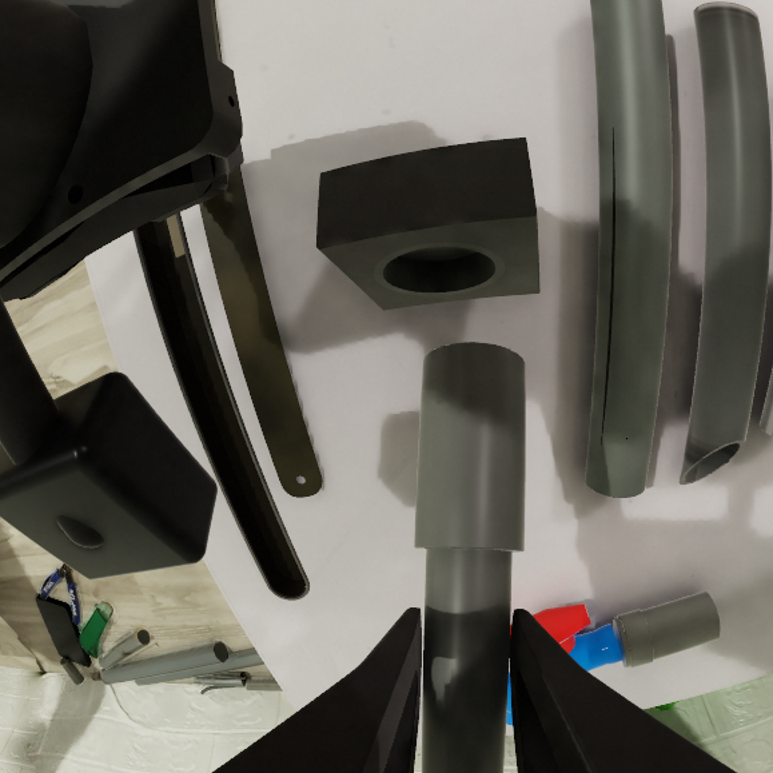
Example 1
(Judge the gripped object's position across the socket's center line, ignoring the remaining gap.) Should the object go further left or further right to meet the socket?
left
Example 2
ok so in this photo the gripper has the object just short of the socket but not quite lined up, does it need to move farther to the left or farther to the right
farther to the left
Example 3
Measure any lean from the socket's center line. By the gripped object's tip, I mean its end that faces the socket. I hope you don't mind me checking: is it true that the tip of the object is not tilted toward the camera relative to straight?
Yes
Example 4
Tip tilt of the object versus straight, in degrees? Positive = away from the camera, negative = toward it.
+11°
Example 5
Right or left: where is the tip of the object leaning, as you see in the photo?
right
